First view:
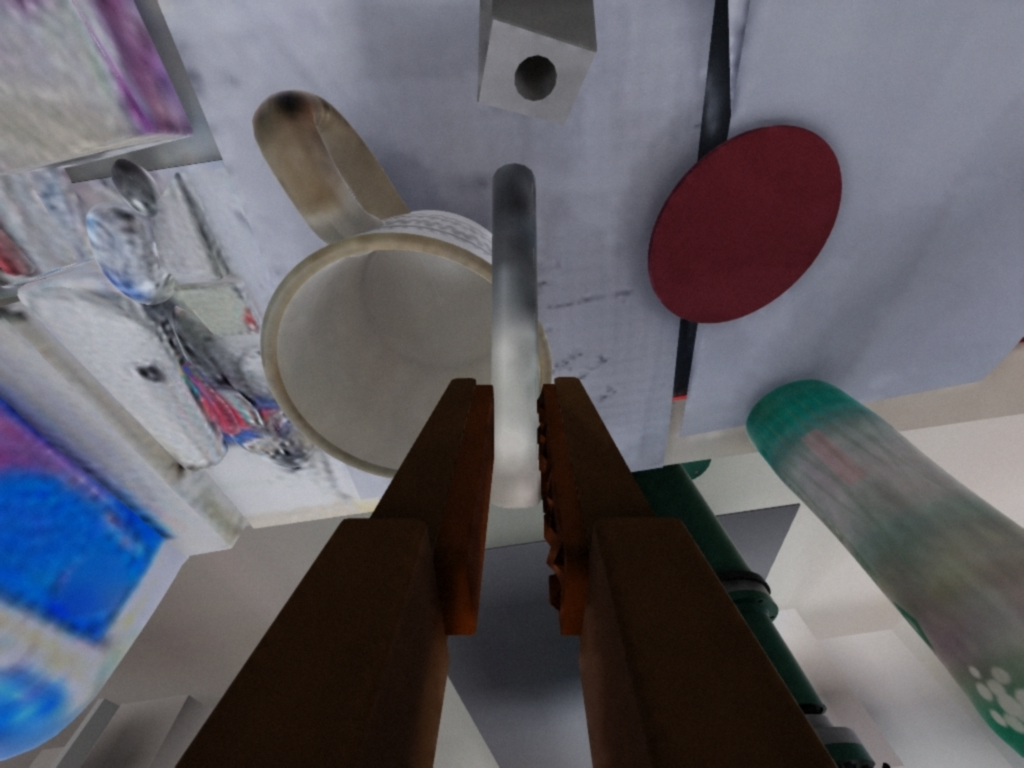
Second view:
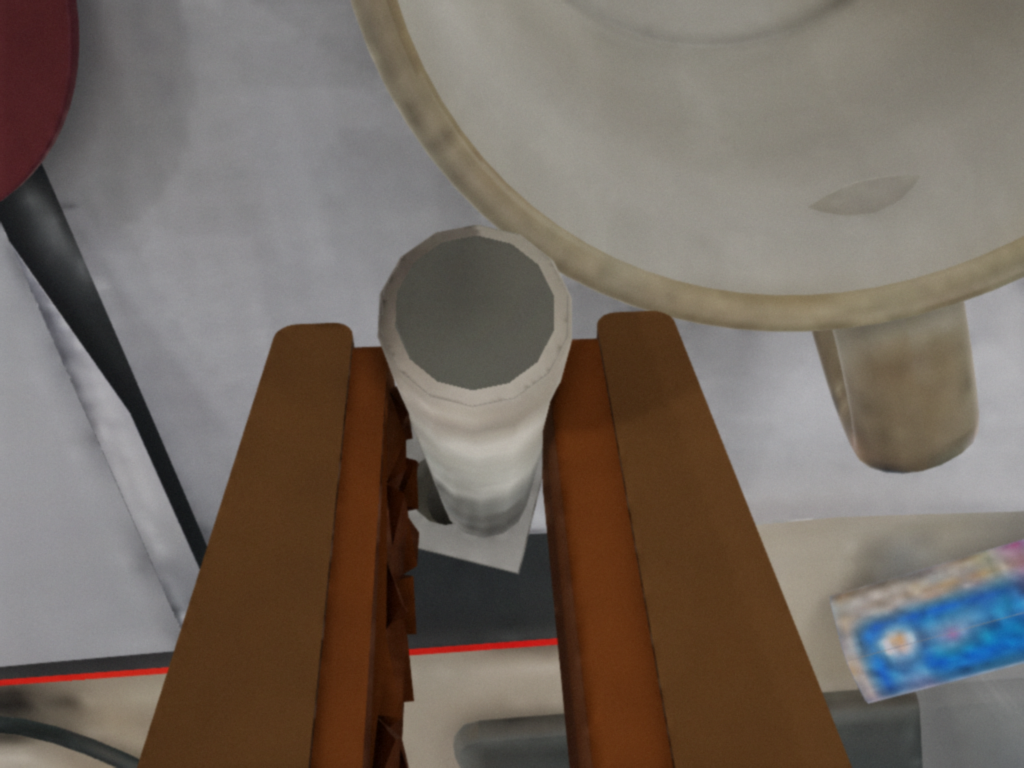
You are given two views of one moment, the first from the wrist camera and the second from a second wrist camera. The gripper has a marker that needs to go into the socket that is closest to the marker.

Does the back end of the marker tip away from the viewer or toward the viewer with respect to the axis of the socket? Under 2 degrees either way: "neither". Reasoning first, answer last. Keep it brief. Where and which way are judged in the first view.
Leading end at (513, 177)
50 mm back along its center line: (515, 419)
If it were straight, that would be at (515, 417)
The difference has a component of 3.1 px away from the viewer
At about 0.8 px/mm, that's 3.1 / 0.8 = 3.9 mm
Its back end leans asin(3.9 / 50) = 4° that way, so its leading end points toward the viewer
=> Away

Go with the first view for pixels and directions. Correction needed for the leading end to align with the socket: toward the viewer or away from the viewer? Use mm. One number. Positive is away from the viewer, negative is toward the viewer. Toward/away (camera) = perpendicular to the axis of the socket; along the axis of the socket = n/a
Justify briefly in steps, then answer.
Leading end at (513, 177), socket at (535, 79)
Gap along the axis ≈ 30.0 mm
Pushed straight in, it lands at (513, 67)
Its miss has a component of 13.8 px toward the viewer
Scale that way ≈ 4.7 px/mm
Offset = 13.8 / 4.7 = 2.9 mm
=> 2.9
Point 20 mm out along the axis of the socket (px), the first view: (537, 149)
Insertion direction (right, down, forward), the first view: [0.00, -0.97, 0.23]
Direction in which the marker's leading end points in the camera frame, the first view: [0.00, -0.99, 0.16]
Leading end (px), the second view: (484, 495)
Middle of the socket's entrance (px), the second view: (446, 487)
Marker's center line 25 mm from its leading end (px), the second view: (482, 456)
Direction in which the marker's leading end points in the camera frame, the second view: [-0.02, 0.23, 0.97]
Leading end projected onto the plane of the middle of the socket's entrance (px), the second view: (486, 506)

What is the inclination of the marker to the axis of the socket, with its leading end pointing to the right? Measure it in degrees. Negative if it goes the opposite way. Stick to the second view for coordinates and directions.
0
